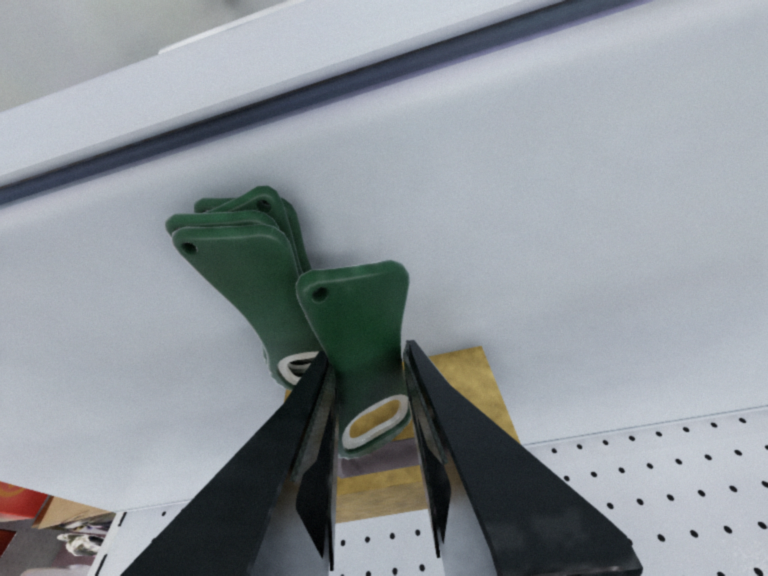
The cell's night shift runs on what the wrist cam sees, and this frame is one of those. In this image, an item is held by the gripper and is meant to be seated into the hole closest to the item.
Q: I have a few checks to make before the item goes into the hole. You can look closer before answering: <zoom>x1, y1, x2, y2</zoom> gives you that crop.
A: <zoom>140, 226, 490, 576</zoom>
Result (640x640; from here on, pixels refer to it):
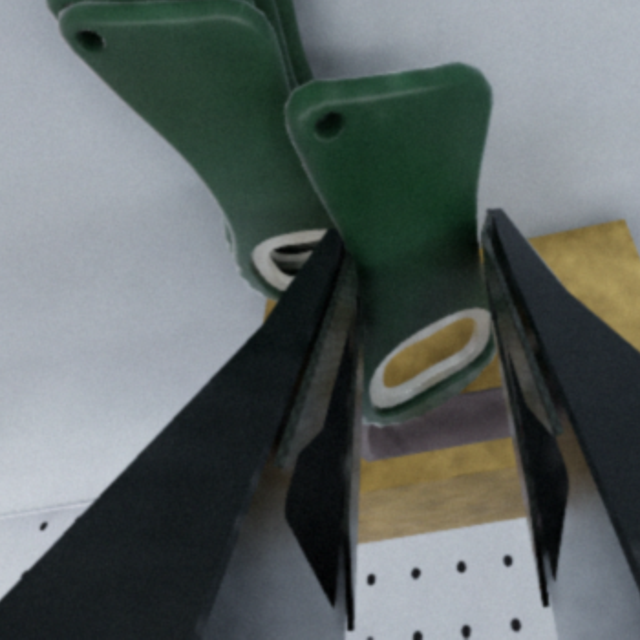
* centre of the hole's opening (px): (455, 419)
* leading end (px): (436, 399)
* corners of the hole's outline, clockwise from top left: (368, 413), (541, 381), (551, 427), (367, 459)
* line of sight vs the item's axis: 26°
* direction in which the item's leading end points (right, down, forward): [0.07, 0.79, 0.61]
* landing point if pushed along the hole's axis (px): (443, 410)
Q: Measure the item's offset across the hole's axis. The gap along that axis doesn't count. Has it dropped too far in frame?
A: No
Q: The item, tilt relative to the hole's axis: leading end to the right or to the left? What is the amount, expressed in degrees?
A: left, 9°
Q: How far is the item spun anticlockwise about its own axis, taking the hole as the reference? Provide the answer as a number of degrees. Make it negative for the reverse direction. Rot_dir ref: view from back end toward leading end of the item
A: 26
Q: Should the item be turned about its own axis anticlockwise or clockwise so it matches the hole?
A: clockwise
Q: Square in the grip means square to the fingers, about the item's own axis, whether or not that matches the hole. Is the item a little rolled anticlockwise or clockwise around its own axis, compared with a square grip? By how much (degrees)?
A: anticlockwise, 26°
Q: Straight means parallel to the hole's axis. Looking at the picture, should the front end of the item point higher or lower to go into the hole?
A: higher
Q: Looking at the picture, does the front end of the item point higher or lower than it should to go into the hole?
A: lower
